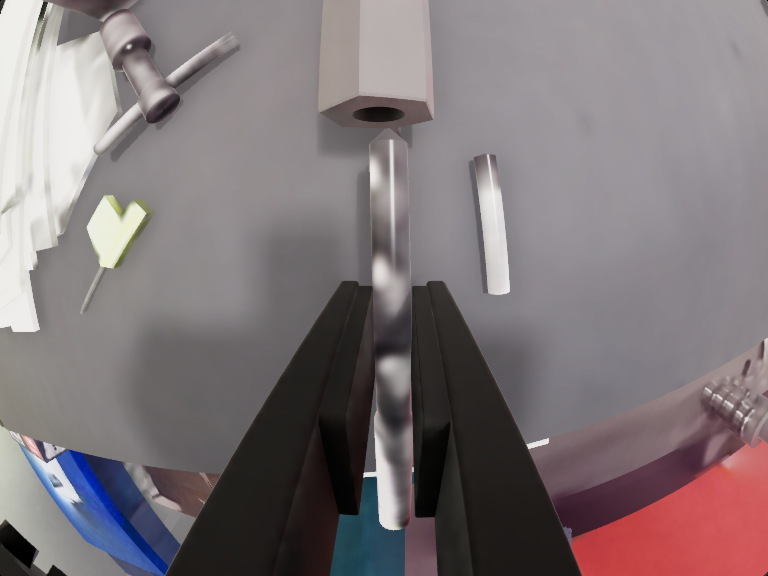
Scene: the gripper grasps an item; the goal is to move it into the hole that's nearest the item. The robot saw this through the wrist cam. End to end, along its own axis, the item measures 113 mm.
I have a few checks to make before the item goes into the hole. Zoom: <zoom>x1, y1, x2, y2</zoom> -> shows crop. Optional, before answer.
<zoom>280, 100, 490, 310</zoom>
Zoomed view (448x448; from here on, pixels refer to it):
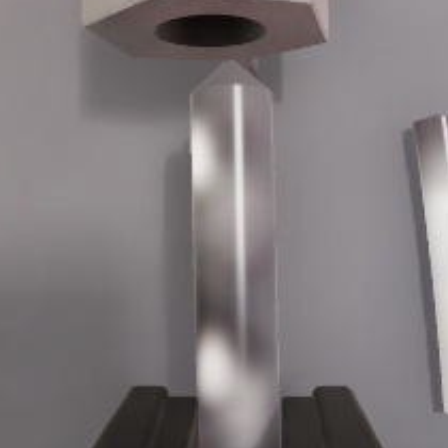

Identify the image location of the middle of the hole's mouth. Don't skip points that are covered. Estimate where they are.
(210, 31)

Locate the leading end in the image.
(230, 61)

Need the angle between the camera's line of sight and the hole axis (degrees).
72°

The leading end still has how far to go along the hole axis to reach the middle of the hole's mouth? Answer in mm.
3.7 mm

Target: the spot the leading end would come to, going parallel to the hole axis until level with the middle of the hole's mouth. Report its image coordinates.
(229, 26)

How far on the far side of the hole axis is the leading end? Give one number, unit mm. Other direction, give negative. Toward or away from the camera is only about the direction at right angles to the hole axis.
-1.6

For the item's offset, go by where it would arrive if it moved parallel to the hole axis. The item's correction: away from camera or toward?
Away from the camera.
